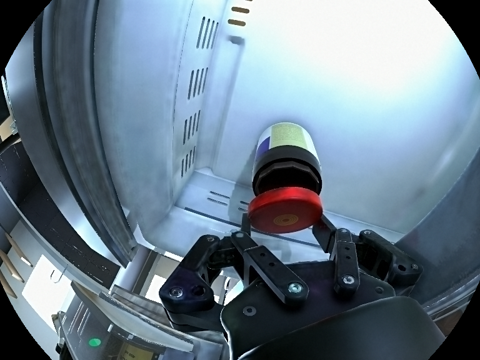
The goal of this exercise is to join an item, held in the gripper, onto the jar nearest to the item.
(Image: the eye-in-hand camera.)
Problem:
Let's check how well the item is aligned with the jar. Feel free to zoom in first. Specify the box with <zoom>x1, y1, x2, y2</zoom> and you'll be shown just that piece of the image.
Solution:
<zoom>220, 150, 340, 270</zoom>
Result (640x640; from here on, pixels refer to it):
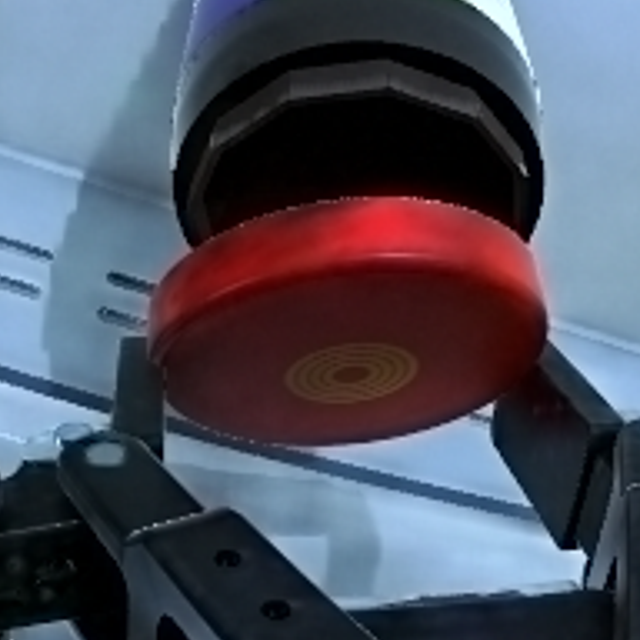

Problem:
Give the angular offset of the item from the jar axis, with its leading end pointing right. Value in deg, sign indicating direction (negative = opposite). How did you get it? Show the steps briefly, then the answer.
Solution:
Leading end at (345, 313)
10 mm back along its center line: (351, 368)
If it were straight, that would be at (344, 361)
The difference has a component of 6.8 px right
At about 6.38 px/mm, that's 6.8 / 6.38 = 1.1 mm
Its back end leans asin(1.1 / 10) = 6° that way, so its leading end points left
Final answer: -6

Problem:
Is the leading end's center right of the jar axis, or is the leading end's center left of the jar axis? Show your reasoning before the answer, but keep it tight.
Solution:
Leading end at (345, 313), jar at (360, 233)
Gap along the axis ≈ 10.0 mm
Pushed straight on, it lands at (345, 269)
Its miss has a component of 14.4 px left
Scale that way ≈ 5.97 px/mm
Offset = 14.4 / 5.97 = 2.4 mm
Final answer: left

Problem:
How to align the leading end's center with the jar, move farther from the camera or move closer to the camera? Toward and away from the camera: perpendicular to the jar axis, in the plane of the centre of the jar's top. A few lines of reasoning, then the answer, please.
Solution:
Leading end at (345, 313), jar at (360, 233)
Gap along the axis ≈ 10.0 mm
Pushed straight on, it lands at (345, 269)
Its miss has a component of 36.3 px farther from the camera
Scale that way ≈ 4.32 px/mm
Offset = 36.3 / 4.32 = 8.4 mm
Final answer: closer

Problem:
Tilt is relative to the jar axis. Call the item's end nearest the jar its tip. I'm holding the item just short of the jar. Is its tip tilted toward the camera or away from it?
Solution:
Toward the camera.

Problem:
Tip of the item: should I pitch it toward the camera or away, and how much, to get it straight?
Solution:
Away, 13°

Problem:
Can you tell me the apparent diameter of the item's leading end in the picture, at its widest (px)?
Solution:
393 px

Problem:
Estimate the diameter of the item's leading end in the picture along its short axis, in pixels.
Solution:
197 px

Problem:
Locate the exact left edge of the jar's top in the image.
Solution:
(187, 234)

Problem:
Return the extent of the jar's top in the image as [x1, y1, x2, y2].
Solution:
[188, 89, 530, 345]

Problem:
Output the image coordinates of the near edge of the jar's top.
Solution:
(358, 87)

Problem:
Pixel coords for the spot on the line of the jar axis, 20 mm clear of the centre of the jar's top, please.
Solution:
(360, 325)

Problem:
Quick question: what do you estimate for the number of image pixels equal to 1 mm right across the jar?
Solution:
6.1

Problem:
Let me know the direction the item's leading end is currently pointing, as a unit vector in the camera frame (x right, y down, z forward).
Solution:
[0.04, -0.78, 0.63]

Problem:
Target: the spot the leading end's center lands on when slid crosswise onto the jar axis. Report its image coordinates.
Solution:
(360, 277)
